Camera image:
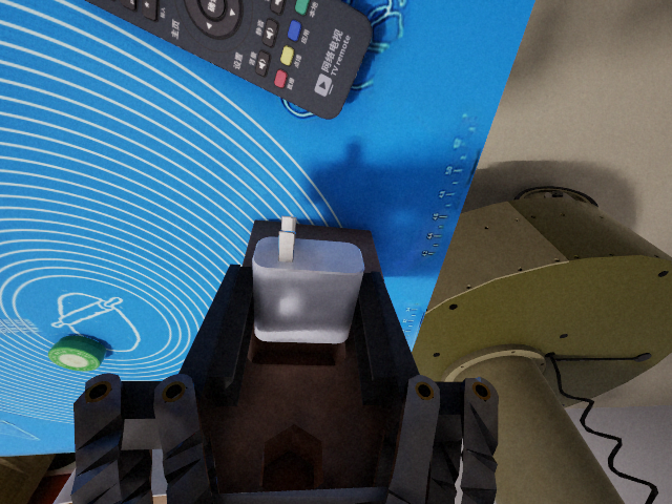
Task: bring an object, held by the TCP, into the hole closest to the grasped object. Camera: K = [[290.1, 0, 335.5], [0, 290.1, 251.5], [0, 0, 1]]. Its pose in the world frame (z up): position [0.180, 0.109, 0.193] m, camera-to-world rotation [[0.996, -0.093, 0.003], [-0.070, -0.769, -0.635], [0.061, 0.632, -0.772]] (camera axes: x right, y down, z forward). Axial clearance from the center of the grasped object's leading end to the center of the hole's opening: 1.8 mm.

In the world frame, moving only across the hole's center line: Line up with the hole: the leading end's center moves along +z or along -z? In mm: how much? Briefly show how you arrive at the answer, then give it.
Move right ≈ -1.4 mm, along [0.97, -0.22, 0.08]
Move farther from the camera ≈ -10.0 mm, along [0.08, -0.02, -1.00]
z: -1.4 × 0.08 + -10.0 × -1.0 = 9.9 mm
Final answer: +z, 9.9 mm

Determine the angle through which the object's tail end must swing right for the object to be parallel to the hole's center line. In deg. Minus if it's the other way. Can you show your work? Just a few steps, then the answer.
Leading end at (302, 323)
50 mm back along its center line: (311, 244)
If it were straight, that would be at (312, 250)
The difference has a component of 2.6 px left
At about 2.34 px/mm, that's 2.6 / 2.34 = 1.1 mm
Its tail end leans asin(1.1 / 50) = 1° that way, so its leading end points right
Final answer: 1

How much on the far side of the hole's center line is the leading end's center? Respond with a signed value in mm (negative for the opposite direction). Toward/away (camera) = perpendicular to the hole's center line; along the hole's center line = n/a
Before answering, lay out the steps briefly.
Leading end at (302, 323), hole at (297, 341)
Gap along the axis ≈ 1.8 mm
Pushed straight in, it lands at (302, 325)
Its miss has a component of 16.3 px farther from the camera
Scale that way ≈ 1.63 px/mm
Offset = 16.3 / 1.63 = 10.0 mm
Final answer: 10.0

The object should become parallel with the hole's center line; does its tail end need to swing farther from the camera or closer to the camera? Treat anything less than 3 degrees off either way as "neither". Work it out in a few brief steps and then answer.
If it were straight, the object would be seen about 37° from end-on
It's seen about 42° from end-on
Its tail end leans 42 - 37 = 5° farther from the camera, so its leading end points closer to the camera
Final answer: closer

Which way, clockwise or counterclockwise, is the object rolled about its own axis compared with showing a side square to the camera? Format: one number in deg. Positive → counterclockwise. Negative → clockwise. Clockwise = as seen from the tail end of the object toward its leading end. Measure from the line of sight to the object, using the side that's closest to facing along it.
3

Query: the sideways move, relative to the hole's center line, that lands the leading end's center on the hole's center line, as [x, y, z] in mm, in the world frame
[-2.1, 0.5, 9.9]

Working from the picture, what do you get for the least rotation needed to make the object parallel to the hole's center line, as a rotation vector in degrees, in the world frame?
[4, -1, -1]

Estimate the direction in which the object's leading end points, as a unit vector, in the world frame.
[-0.21, -0.97, 0.08]

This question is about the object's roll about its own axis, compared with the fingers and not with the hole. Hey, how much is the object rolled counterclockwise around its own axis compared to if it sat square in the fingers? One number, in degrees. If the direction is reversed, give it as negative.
0
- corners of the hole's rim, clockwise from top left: (252, 318), (342, 322), (347, 366), (243, 363)
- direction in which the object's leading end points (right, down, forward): [-0.13, 0.82, 0.56]
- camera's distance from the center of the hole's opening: 15.5 cm
